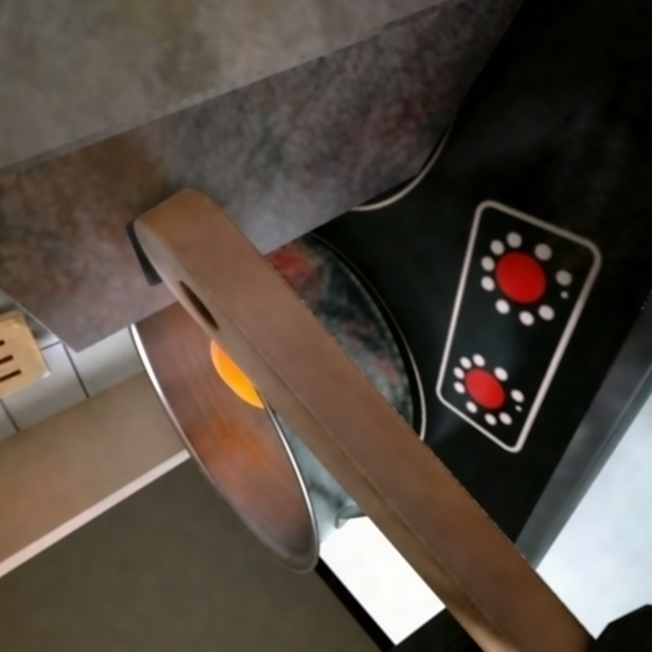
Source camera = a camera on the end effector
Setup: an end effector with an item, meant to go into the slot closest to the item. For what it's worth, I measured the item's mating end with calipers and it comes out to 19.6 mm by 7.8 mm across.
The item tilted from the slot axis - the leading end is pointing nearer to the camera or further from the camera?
Nearer

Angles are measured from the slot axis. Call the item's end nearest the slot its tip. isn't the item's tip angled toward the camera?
yes

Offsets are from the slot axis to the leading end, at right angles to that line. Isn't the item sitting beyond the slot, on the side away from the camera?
No

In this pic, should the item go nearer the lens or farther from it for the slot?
Farther

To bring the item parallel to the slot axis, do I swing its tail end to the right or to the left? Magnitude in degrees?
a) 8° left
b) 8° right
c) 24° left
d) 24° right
a

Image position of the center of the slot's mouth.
(171, 244)

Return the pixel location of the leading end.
(158, 214)

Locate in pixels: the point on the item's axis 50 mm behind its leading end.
(422, 518)

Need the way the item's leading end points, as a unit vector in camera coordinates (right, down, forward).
[-0.66, -0.75, 0.08]

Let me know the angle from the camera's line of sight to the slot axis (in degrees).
65°

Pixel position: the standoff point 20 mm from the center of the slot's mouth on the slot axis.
(240, 351)

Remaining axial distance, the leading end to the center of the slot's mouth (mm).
1.9 mm

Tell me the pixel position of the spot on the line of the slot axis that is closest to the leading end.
(178, 254)

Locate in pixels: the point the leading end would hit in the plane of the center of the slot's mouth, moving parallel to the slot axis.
(151, 203)

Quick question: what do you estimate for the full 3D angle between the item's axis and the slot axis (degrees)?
8°
